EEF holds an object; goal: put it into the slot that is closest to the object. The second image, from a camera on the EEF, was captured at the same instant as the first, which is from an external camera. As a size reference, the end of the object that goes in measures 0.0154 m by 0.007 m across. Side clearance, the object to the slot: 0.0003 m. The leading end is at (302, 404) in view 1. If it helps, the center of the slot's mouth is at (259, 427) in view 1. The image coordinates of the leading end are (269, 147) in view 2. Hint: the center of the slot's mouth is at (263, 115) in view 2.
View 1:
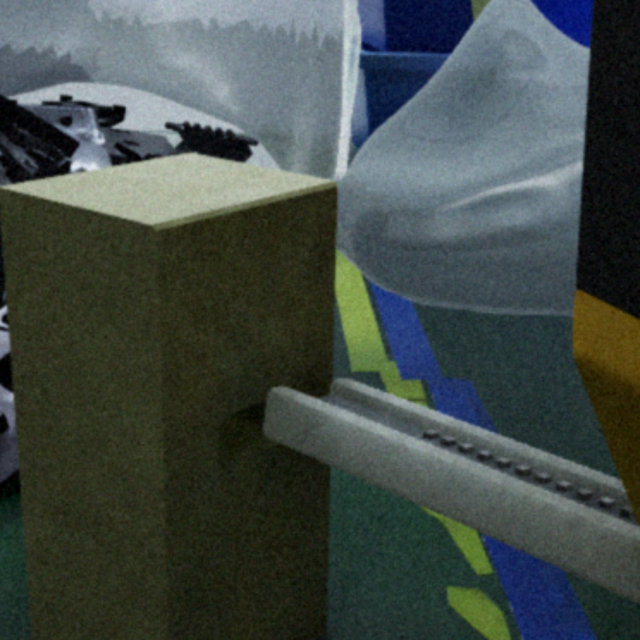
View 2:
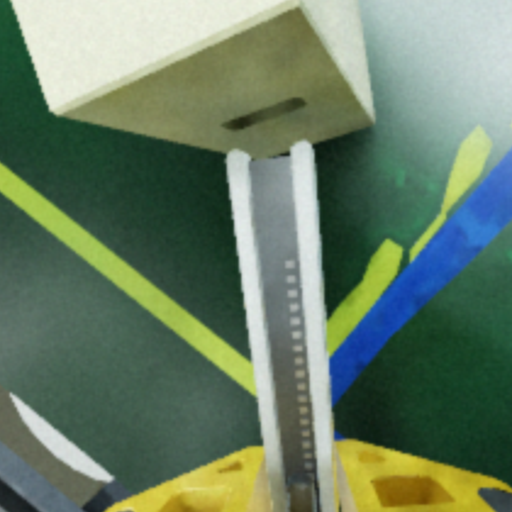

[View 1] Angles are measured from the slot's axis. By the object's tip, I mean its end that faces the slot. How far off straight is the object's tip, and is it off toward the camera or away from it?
7°, away from the camera
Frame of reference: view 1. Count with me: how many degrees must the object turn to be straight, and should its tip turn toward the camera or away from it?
7 degrees, toward the camera.
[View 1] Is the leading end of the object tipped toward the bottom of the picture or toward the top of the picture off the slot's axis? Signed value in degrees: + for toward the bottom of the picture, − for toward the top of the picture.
-3
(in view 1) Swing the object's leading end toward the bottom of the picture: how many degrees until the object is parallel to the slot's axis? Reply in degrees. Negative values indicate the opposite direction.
3
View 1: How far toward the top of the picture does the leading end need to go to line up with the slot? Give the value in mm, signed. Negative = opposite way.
-4.8
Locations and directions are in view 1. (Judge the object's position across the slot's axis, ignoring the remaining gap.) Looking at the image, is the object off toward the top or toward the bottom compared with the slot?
It's off toward the top of the image.
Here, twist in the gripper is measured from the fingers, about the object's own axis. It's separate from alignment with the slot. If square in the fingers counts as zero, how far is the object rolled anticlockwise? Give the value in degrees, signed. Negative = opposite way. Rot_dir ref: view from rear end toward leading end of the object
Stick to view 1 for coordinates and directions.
7
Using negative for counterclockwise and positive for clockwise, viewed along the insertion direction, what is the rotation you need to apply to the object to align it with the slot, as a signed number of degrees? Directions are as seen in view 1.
-10°
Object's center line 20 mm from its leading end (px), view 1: (414, 450)
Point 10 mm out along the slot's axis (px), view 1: (316, 447)
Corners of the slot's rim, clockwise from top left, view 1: (218, 420), (297, 384), (297, 434), (219, 473)
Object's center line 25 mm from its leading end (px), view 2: (283, 286)
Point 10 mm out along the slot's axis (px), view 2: (275, 172)
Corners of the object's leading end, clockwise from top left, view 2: (222, 150), (310, 137), (313, 144), (233, 155)
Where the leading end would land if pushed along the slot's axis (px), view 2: (261, 107)
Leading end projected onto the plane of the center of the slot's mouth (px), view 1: (266, 392)
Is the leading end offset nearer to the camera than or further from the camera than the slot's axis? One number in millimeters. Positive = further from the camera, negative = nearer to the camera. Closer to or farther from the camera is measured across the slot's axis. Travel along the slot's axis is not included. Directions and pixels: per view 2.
-5.0
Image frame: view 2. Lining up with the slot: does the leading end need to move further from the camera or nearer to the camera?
Further
